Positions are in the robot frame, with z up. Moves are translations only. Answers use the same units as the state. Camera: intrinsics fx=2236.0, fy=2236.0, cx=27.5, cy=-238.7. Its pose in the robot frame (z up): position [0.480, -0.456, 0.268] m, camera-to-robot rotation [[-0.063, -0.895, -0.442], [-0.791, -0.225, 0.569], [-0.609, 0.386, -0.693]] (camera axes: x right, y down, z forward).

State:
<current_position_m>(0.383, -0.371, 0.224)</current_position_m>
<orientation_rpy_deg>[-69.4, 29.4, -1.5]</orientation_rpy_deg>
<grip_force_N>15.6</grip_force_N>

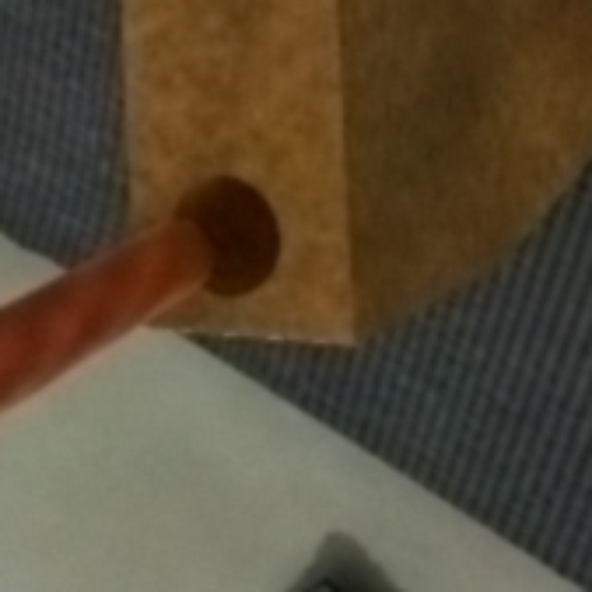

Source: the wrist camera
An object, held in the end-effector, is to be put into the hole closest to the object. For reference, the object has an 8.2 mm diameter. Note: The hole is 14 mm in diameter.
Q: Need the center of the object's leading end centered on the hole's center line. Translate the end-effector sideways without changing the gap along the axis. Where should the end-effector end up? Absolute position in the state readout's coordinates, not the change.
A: (0.384, -0.373, 0.223)
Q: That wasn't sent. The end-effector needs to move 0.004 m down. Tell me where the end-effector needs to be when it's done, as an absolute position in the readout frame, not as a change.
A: (0.383, -0.371, 0.220)
